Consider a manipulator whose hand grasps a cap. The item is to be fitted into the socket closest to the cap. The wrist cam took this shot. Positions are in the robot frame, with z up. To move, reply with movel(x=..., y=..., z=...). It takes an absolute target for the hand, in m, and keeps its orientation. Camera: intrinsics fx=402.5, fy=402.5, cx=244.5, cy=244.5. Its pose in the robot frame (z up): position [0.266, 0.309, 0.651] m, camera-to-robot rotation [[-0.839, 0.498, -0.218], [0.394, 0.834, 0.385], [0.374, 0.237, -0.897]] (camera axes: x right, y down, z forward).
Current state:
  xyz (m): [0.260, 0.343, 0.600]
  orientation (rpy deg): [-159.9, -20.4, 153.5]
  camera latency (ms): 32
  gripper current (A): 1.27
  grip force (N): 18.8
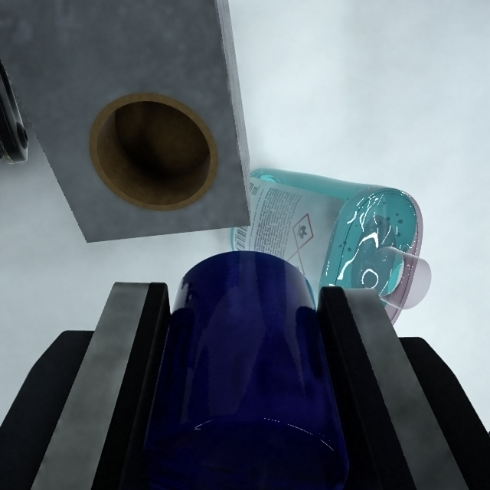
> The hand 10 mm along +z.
movel(x=0.260, y=0.343, z=0.610)

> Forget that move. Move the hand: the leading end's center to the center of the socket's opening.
movel(x=0.256, y=0.321, z=0.559)

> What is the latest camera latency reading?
32 ms
